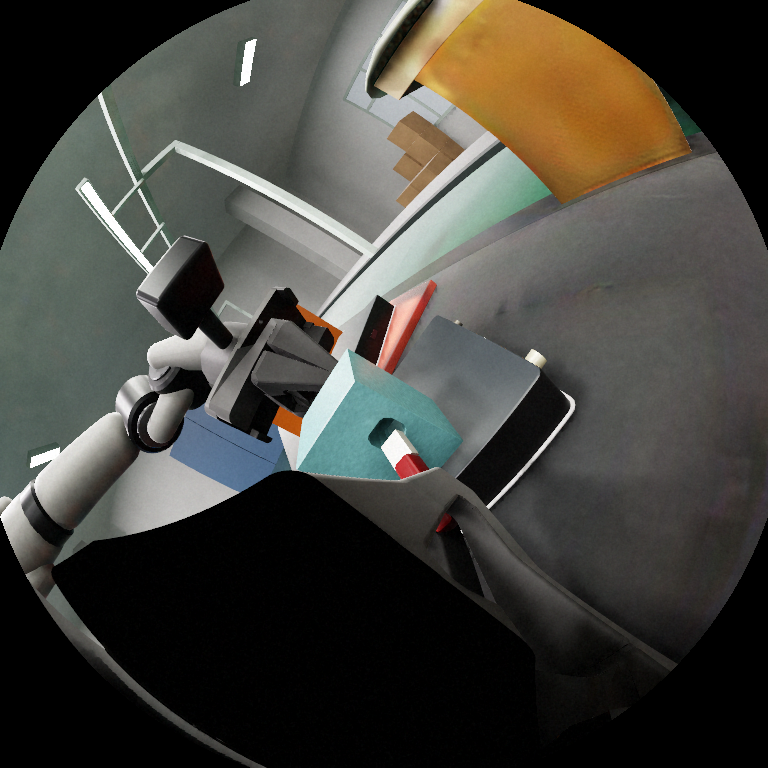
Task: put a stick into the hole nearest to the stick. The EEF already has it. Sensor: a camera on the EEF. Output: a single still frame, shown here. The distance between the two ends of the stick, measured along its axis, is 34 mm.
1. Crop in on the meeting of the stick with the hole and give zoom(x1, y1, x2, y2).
zoom(340, 400, 440, 500)
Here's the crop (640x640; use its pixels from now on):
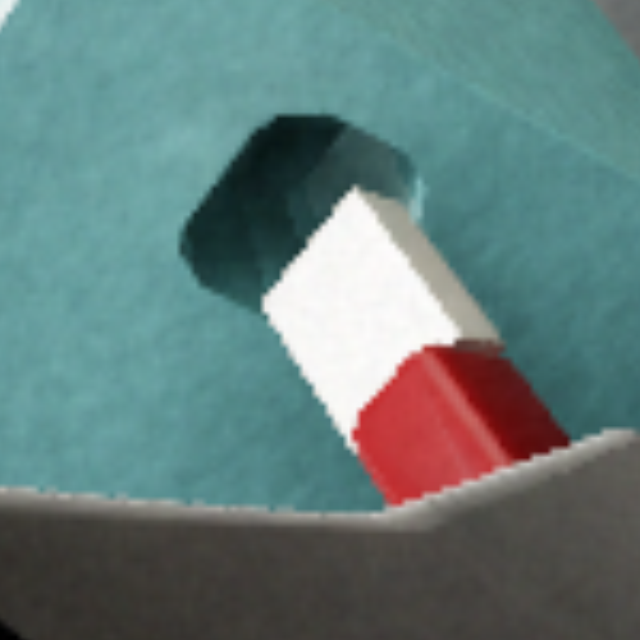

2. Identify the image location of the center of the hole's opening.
(303, 221)

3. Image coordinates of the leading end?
(329, 252)

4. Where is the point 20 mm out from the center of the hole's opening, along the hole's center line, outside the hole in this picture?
(393, 472)

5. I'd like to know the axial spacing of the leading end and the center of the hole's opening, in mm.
4.2 mm

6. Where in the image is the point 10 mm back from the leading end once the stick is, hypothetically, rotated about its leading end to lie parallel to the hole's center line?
(375, 374)

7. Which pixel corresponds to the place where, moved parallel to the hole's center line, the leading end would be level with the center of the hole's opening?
(313, 207)

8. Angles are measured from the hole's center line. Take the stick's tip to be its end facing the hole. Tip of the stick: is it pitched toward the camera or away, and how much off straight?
Toward, 16°

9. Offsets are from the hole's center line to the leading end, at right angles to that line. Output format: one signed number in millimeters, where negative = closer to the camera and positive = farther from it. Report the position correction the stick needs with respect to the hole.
0.6

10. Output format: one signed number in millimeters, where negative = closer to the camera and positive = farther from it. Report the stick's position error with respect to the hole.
-0.6

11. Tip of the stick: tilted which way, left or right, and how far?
11° to the left

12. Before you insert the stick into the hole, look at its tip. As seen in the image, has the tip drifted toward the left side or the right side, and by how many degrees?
The left side, 11 degrees

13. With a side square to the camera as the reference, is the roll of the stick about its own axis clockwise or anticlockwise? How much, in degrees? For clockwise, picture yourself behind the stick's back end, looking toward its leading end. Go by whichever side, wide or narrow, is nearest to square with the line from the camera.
Anticlockwise, 28 degrees

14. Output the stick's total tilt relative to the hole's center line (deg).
20 degrees
